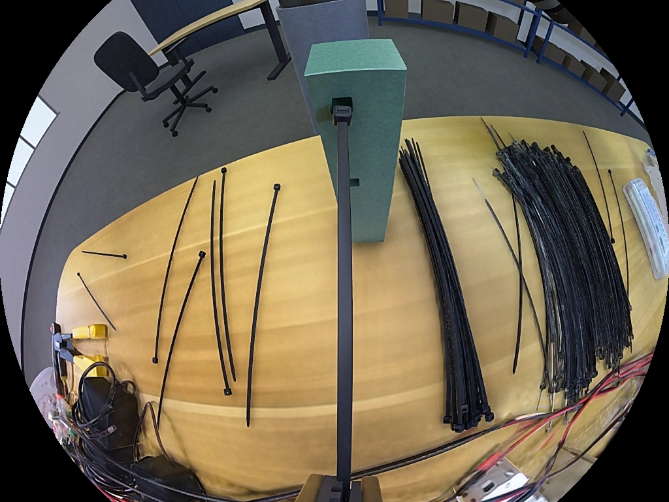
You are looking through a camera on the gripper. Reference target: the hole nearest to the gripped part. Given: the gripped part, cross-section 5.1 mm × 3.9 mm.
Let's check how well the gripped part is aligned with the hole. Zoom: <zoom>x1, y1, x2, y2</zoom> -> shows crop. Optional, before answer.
<zoom>290, 70, 390, 170</zoom>
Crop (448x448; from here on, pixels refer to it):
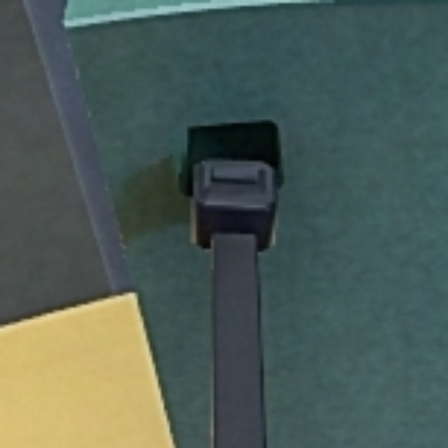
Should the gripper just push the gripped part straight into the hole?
No. Turn the gripped part 10° anticlockwise, as seen from its back end. Then slide it straight in.
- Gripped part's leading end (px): x=233, y=180
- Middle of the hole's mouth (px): x=227, y=159
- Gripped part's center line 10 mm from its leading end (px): x=236, y=279
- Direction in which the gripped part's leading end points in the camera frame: [0.00, -0.95, 0.31]
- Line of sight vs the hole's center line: 35°
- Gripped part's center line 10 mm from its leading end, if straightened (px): x=234, y=278
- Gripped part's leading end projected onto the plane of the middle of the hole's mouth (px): x=233, y=159
